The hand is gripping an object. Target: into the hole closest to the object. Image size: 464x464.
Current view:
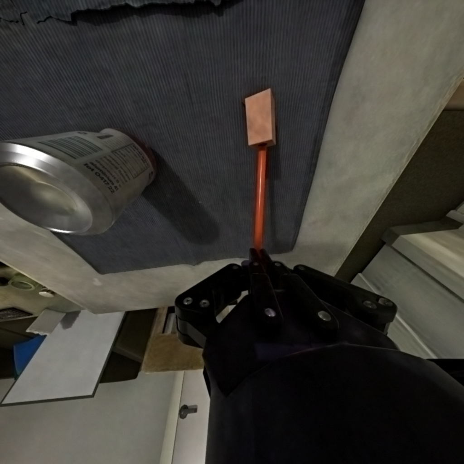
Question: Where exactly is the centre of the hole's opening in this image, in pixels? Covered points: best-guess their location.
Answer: (262, 144)
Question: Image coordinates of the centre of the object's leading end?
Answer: (262, 148)
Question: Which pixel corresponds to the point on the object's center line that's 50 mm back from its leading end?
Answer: (260, 196)
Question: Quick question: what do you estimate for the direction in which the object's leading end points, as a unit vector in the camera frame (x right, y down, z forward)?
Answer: [0.03, -0.99, -0.12]
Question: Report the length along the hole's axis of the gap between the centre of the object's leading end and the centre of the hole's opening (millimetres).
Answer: 1.3 mm
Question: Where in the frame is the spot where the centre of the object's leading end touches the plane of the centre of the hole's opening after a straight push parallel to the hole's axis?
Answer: (262, 146)
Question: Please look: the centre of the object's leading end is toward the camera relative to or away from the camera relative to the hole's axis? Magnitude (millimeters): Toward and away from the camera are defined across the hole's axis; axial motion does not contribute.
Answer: Can't tell exactly from this view: somewhere between 3.0 mm away and 18.0 mm away. A closer look or another angle would help.
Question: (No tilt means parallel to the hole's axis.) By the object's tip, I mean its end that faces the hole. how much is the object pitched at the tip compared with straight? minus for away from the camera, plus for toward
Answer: -10.0°
